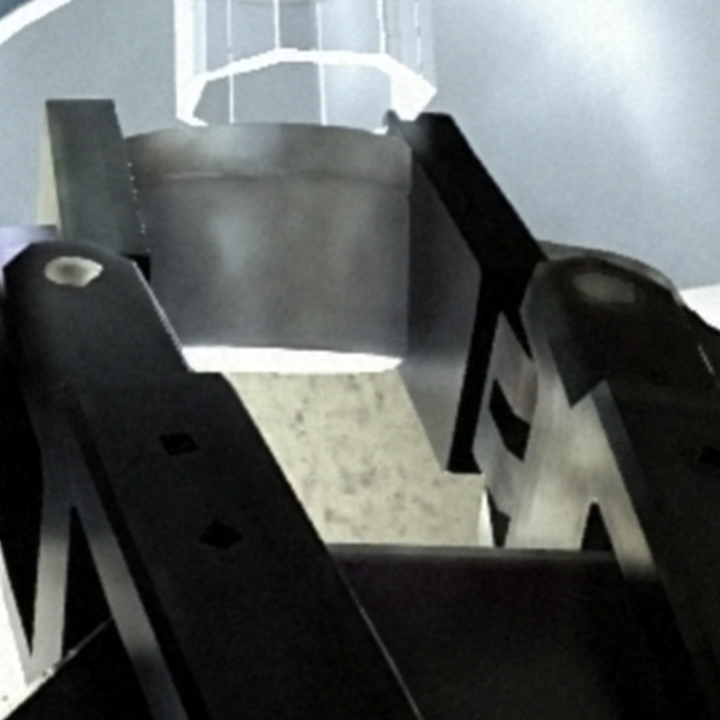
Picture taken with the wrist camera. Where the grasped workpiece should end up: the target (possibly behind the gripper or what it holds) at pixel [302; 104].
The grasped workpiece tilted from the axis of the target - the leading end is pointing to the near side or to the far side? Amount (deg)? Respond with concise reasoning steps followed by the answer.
If it were straight, the grasped workpiece would be seen about 69° from end-on
It's seen about 79° from end-on
Its back end leans 79 - 69 = 10° to the far side, so its leading end points to the near side
=> Near side, 10 degrees
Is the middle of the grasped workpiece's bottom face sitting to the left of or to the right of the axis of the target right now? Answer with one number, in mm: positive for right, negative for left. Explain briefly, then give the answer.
Leading end at [255, 152], target at [302, 104]
Gap along the axis ≈ 4.0 mm
Pushed straight on, it lands at [254, 116]
Its miss has a component of 48.6 px left
Scale that way ≈ 9.79 px/mm
Offset = 48.6 / 9.79 = 5.0 mm
=> -5.0
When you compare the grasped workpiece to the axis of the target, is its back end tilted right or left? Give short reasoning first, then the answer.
Leading end at [255, 152]
20 mm back along its center line: [255, 346]
If it were straight, that would be at [260, 340]
The difference has a component of 5.4 px left
At about 10.1 px/mm, that's 5.4 / 10.1 = 0.5 mm
Its back end leans asin(0.5 / 20) = 1° that way, so its leading end points right
=> Left
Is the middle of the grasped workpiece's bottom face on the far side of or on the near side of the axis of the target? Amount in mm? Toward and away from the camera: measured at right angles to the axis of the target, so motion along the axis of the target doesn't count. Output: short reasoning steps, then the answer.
Leading end at [255, 152], target at [302, 104]
Gap along the axis ≈ 4.0 mm
Pushed straight on, it lands at [254, 116]
Its miss has a component of 10.0 px to the far side
Scale that way ≈ 3.65 px/mm
Offset = 10.0 / 3.65 = 2.7 mm
=> Far side, 2.7 mm
